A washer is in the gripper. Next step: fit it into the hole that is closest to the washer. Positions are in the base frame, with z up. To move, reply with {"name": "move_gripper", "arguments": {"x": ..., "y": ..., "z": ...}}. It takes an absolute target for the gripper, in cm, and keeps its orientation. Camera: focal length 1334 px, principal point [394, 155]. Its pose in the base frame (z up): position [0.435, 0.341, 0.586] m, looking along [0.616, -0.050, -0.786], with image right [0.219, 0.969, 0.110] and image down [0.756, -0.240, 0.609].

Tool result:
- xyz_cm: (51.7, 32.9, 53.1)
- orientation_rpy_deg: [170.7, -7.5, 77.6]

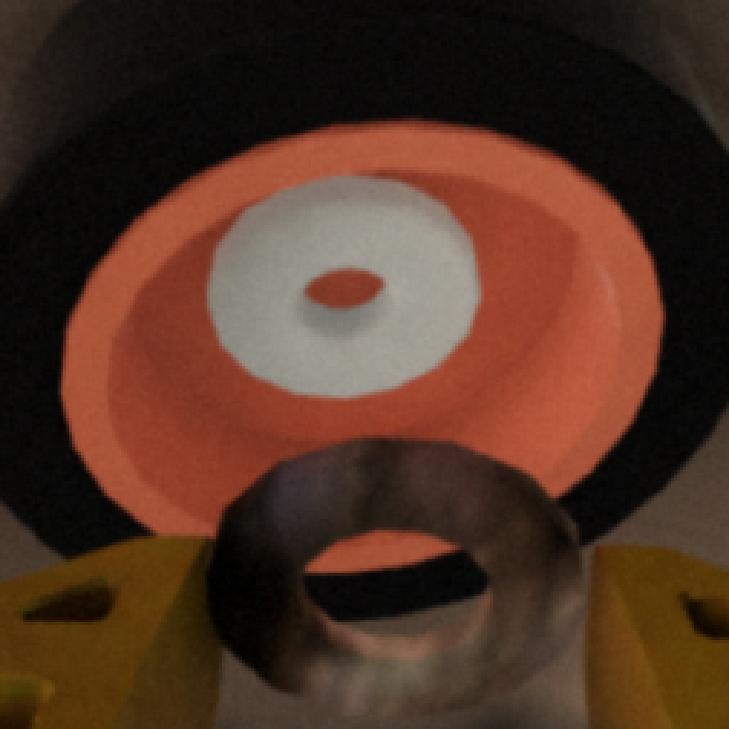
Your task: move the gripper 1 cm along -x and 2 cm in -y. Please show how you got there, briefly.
Now at (51.7, 32.9, 53.1)
Move by (-1.0, -2.0, 0.0)
x: 51.7 - 1.0 = 50.7
y: 32.9 - 2.0 = 30.9
z: 53.1 + 0.0 = 53.1
=> {"name": "move_gripper", "arguments": {"x": 50.7, "y": 30.9, "z": 53.1}}

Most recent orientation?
[170.7, -7.5, 77.6]
